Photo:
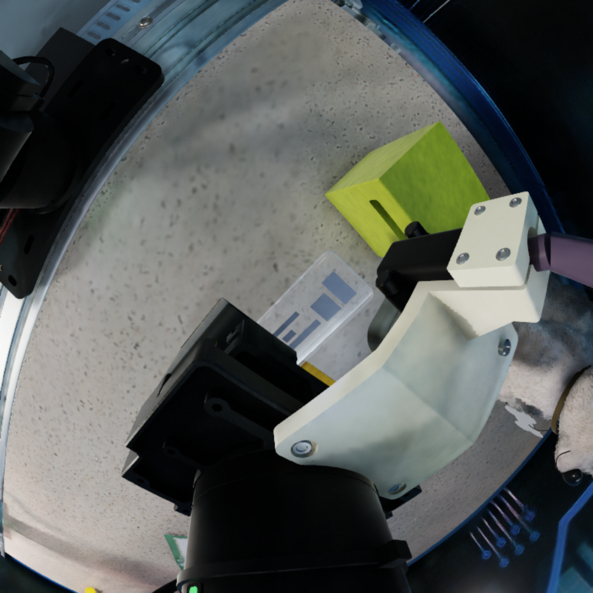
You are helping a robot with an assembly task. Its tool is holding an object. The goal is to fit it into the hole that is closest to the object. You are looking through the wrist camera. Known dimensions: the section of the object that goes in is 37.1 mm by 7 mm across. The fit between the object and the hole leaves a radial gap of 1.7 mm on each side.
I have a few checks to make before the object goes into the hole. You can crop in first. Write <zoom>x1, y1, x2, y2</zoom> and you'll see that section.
<zoom>230, 150, 440, 360</zoom>
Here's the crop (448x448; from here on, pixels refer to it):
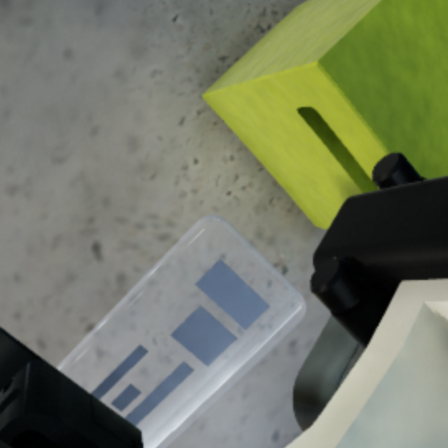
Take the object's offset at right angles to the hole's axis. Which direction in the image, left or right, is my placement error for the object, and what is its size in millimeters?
Left, 0.6 mm
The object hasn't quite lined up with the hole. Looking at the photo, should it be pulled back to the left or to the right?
It should be pulled back to the right.
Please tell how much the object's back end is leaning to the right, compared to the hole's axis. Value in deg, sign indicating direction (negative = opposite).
0
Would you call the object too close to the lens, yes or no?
No
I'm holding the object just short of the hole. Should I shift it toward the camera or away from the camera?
I should shift it toward the camera.
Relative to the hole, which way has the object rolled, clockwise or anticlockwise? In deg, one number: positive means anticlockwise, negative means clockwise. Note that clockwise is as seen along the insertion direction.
-1
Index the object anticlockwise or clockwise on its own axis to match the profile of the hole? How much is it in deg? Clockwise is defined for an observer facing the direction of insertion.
1 deg anticlockwise
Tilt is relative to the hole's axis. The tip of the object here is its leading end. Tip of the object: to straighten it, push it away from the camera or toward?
Away
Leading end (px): (265, 257)
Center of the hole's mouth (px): (353, 169)
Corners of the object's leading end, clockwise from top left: (215, 209), (303, 295), (312, 305), (220, 215)
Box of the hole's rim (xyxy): [294, 105, 409, 231]
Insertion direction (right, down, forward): [0.70, -0.71, -0.05]
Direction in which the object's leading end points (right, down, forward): [0.68, -0.70, -0.23]
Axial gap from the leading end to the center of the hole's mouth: 30.6 mm
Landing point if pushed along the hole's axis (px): (346, 173)
